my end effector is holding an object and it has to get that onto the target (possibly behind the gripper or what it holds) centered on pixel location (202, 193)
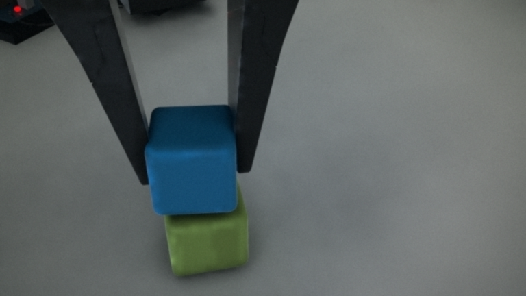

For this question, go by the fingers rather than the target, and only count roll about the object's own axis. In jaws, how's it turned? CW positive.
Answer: +7°
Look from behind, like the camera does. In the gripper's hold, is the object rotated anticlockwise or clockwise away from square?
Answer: It's rotated clockwise by 7 degrees.
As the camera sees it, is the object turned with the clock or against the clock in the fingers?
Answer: with
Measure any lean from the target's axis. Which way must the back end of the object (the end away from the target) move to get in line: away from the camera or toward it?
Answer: Toward it
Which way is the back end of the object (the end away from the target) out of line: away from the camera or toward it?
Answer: Away from the camera
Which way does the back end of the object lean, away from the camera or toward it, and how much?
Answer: Away from the camera, 4 degrees.
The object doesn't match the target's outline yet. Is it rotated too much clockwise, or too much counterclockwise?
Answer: It's rotated too much clockwise.
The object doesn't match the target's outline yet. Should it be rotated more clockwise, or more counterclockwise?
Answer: It should be rotated more counterclockwise.
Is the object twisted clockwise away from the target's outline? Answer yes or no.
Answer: Yes
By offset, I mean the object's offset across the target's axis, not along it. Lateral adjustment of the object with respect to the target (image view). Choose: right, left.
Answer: Right
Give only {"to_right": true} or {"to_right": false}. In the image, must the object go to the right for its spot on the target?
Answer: {"to_right": true}
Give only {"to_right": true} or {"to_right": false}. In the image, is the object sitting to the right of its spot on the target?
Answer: {"to_right": false}
